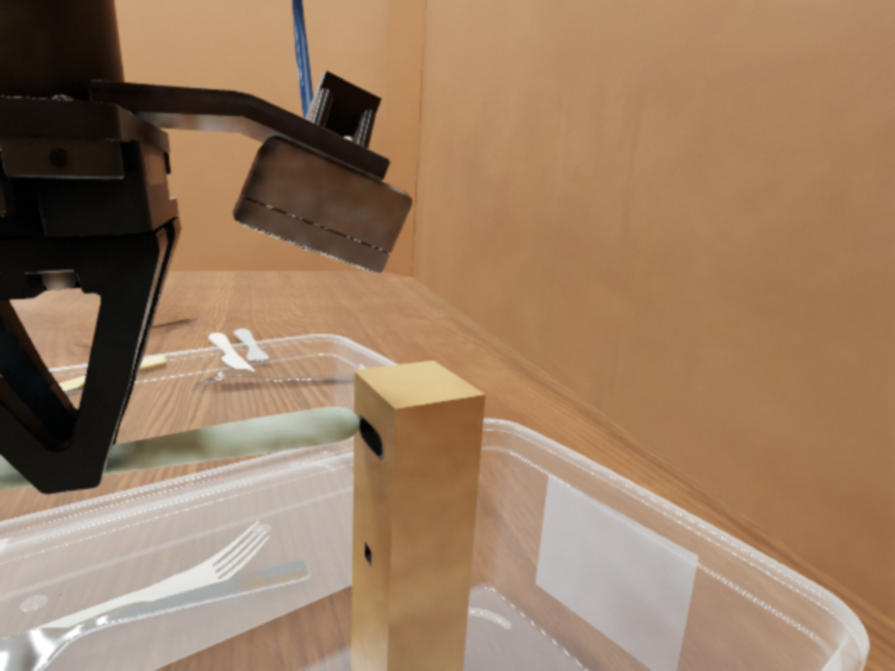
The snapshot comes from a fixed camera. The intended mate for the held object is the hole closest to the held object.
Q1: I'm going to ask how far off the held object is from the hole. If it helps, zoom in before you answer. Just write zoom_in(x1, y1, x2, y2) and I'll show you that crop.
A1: zoom_in(40, 230, 430, 620)
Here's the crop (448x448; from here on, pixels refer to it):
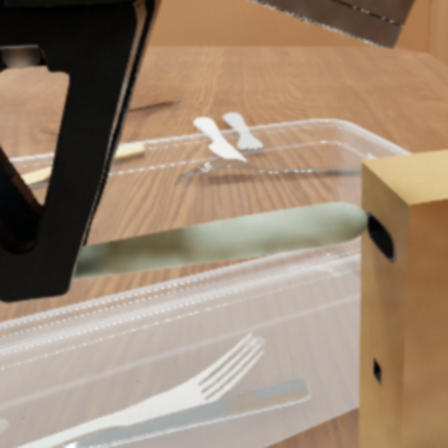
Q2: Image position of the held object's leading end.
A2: x=365, y=217
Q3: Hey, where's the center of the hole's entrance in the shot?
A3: x=380, y=236
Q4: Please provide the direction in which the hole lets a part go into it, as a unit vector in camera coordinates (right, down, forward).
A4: [0.87, -0.08, 0.48]
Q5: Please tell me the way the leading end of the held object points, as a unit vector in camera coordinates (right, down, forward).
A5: [0.87, -0.08, 0.49]
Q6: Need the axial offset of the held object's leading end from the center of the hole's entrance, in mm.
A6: 3
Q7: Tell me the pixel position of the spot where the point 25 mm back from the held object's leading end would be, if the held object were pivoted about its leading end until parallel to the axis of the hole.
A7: x=288, y=229
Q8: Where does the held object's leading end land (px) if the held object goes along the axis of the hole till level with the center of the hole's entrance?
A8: x=374, y=215
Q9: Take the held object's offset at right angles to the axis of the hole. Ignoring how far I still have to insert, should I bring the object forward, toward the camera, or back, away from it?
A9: I should bring it forward.
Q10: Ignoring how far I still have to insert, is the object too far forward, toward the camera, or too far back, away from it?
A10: It's too far back.
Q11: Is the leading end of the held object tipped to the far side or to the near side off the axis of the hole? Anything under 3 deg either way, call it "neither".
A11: neither
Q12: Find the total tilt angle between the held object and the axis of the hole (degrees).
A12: 0.6
